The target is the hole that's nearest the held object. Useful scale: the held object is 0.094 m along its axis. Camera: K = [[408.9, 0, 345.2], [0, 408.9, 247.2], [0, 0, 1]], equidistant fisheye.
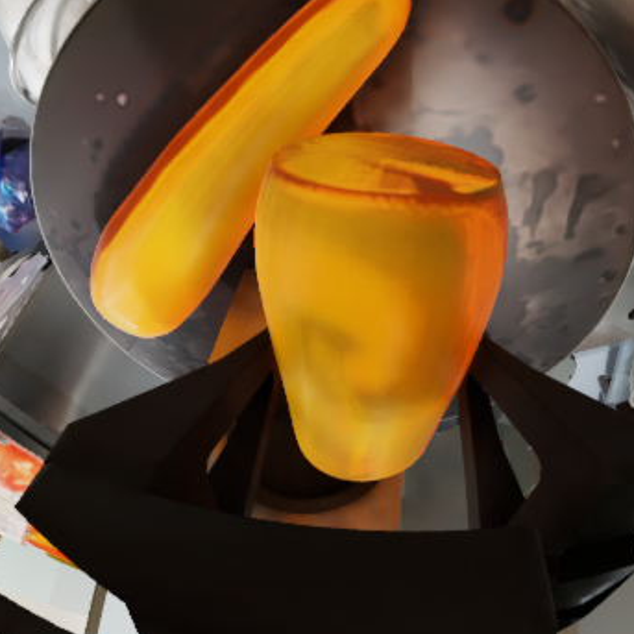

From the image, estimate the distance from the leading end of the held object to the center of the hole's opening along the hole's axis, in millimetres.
12.4 mm
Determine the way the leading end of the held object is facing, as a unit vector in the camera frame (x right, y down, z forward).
[-0.04, 0.87, 0.49]
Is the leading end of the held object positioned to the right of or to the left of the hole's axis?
Right
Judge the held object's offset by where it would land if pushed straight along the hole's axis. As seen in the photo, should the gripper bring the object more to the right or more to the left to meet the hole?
It should bring it more to the left.
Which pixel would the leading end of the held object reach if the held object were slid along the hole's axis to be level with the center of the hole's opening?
(362, 443)
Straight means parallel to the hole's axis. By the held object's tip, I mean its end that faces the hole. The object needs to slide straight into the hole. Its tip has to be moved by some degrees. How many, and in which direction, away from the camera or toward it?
11.0 degrees, away from the camera.
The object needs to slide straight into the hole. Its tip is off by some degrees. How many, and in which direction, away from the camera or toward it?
11.0 degrees, toward the camera.
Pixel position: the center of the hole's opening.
(309, 441)
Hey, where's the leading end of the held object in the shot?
(363, 430)
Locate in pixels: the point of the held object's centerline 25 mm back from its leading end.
(369, 383)
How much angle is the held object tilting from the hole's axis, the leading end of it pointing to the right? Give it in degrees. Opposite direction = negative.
-1.5
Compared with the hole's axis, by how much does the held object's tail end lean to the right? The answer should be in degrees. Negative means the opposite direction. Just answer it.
1.5
